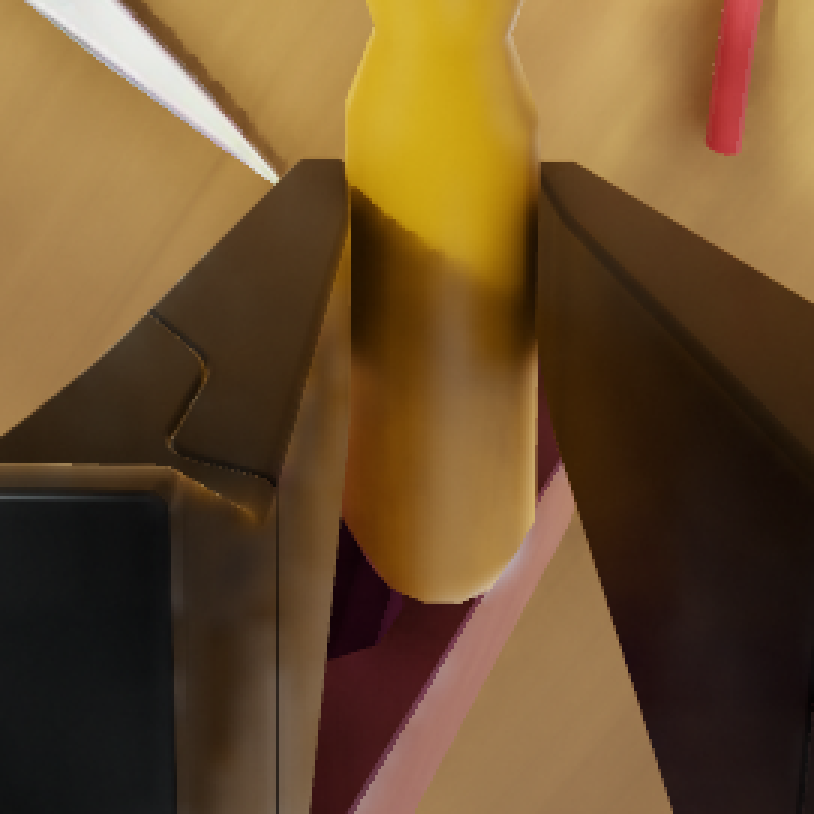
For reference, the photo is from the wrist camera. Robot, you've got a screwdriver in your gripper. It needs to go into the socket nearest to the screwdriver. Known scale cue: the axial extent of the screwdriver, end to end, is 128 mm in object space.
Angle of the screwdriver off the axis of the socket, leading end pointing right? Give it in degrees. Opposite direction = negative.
13.3

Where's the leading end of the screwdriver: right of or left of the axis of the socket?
Right

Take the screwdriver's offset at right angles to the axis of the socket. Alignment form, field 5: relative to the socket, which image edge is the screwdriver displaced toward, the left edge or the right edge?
Right edge

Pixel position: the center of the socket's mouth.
[301, 562]

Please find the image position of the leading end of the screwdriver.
[434, 560]

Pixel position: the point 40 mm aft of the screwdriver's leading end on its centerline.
[440, 132]

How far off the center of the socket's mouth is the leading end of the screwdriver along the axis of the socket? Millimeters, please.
4.8 mm

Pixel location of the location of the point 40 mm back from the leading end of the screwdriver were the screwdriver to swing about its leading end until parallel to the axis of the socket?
[553, 157]

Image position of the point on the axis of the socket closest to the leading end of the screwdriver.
[312, 519]

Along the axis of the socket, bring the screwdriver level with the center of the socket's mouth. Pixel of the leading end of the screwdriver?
[422, 603]

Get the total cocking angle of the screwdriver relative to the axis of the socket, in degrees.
13.3 degrees
